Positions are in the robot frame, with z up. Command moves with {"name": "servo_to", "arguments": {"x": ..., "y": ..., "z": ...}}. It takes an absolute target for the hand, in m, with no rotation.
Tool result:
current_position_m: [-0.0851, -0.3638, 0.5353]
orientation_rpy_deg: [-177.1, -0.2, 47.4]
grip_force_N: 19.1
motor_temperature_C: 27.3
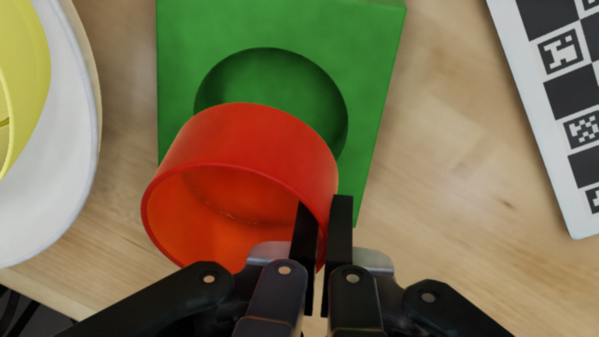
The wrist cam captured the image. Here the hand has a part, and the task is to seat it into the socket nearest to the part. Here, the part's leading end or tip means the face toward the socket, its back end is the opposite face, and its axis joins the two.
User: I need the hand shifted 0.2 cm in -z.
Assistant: {"name": "servo_to", "arguments": {"x": -0.0851, "y": -0.3638, "z": 0.5333}}
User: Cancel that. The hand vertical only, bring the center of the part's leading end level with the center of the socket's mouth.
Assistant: {"name": "servo_to", "arguments": {"x": -0.0851, "y": -0.3638, "z": 0.5039}}
